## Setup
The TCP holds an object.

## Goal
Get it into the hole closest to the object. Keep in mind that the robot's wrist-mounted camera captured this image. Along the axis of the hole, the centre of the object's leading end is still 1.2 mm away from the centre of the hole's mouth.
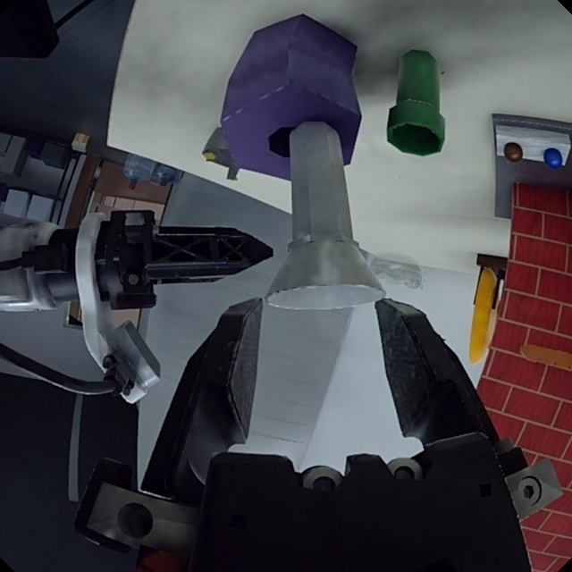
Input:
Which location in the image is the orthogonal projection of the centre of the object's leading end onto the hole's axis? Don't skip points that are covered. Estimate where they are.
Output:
[292, 144]
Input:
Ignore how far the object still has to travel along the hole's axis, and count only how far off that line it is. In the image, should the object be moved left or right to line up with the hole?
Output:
Left
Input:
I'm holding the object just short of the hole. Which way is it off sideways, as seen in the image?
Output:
Right.
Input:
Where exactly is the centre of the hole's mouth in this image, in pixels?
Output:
[292, 143]
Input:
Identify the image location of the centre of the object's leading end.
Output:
[313, 136]
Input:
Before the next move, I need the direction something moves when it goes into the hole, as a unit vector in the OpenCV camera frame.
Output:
[-0.01, -0.98, 0.21]
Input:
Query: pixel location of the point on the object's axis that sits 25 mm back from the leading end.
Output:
[317, 176]
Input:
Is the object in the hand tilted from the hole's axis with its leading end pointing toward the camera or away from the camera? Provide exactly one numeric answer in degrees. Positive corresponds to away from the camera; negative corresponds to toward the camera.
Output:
1.5
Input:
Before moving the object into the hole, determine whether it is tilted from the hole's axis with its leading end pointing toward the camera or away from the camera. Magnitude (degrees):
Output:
1.5° away
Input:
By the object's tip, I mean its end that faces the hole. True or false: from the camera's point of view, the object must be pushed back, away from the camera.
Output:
True
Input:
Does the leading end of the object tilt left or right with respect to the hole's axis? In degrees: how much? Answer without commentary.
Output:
0.4° left
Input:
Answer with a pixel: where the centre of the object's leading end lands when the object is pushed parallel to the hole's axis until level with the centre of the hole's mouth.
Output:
[313, 134]
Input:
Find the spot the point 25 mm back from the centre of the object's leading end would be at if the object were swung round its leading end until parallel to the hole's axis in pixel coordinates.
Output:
[316, 177]
